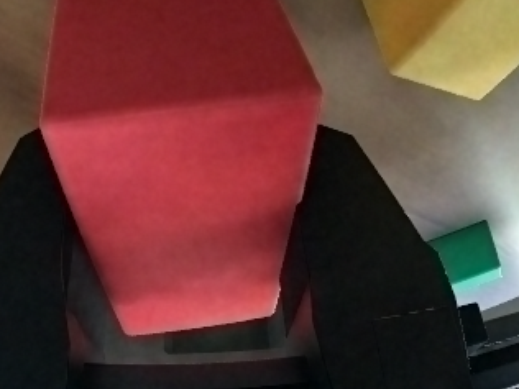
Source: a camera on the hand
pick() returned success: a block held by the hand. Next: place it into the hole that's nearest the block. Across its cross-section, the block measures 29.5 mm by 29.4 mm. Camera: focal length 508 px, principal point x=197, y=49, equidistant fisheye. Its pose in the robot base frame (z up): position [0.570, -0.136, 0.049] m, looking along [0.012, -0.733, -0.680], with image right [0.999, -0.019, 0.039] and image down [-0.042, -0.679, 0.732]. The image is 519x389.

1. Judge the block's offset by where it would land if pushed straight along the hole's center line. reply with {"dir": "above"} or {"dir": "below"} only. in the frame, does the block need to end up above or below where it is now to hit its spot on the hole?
{"dir": "above"}
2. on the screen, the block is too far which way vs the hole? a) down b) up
a
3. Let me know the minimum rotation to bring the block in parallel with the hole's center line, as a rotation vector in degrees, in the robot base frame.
[8, 0, 0]
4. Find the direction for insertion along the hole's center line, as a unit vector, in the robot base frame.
[0.00, -1.00, 0.00]
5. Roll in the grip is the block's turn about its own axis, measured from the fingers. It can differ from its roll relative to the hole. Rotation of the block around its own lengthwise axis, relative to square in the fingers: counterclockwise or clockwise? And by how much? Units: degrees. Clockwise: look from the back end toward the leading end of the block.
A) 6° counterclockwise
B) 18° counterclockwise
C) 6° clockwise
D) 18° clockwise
A
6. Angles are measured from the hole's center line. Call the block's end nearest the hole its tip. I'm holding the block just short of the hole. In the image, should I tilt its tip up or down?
Up
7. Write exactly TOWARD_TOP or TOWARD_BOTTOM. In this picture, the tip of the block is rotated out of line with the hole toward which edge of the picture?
TOWARD_BOTTOM
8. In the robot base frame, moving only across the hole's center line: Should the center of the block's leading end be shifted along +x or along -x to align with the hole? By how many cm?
0.74 cm +x
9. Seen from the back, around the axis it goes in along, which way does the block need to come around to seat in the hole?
Clockwise
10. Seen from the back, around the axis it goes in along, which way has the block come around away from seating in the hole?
Counterclockwise
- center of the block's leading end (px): x=190, y=264
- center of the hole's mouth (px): x=222, y=295
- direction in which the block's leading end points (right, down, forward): [0.03, 0.78, 0.63]
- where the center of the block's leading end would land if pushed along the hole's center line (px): x=193, y=298
